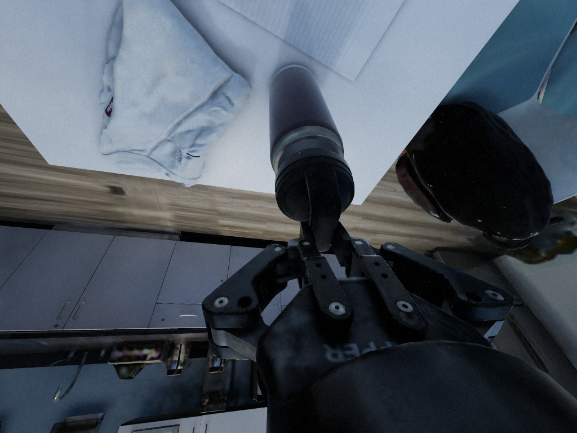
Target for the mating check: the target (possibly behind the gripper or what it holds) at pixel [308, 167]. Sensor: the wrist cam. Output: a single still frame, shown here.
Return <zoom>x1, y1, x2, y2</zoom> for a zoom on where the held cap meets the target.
<zoom>230, 100, 400, 270</zoom>
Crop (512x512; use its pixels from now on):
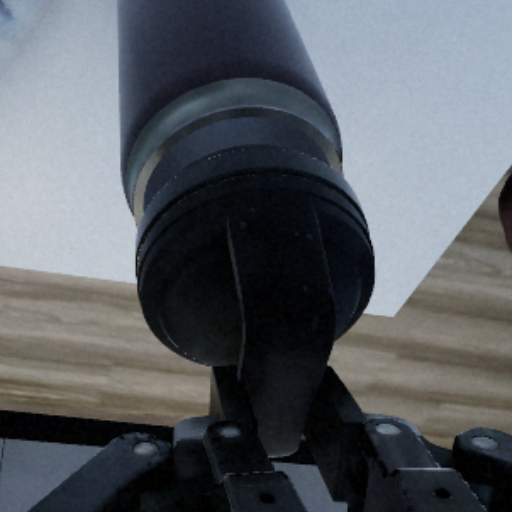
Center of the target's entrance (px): (237, 205)
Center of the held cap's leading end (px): (245, 232)
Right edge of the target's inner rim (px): (334, 181)
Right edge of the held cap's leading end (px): (346, 211)
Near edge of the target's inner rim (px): (220, 120)
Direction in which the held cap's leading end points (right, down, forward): [-0.04, -0.78, 0.63]
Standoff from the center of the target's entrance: 17 mm
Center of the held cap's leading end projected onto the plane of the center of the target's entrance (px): (239, 202)
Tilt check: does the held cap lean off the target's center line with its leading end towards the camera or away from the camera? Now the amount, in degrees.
Away, 1°
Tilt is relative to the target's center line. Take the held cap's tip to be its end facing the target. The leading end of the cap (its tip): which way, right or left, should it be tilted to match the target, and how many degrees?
Left, 2°
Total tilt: 2°
